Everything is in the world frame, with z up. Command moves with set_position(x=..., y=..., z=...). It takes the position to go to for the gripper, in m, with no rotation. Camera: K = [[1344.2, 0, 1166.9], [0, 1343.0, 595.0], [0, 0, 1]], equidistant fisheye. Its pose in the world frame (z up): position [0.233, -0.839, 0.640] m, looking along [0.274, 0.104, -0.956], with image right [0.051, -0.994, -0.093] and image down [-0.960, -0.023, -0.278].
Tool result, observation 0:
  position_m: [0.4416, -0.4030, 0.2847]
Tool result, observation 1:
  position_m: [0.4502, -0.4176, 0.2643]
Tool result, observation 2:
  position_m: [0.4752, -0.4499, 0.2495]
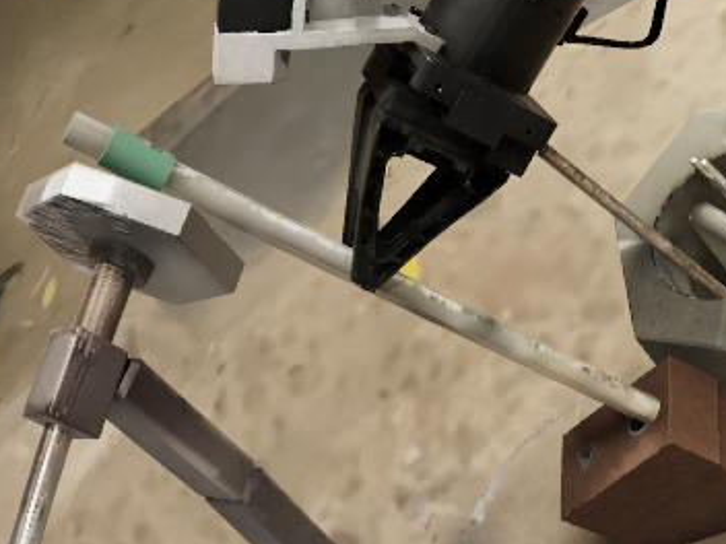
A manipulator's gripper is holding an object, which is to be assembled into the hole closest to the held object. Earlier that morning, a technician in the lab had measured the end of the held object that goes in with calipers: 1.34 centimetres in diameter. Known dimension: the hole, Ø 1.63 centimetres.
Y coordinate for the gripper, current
-0.4499 m

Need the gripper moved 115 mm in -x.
set_position(x=0.3602, y=-0.4499, z=0.2495)

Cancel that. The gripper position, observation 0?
[0.4416, -0.4030, 0.2847]
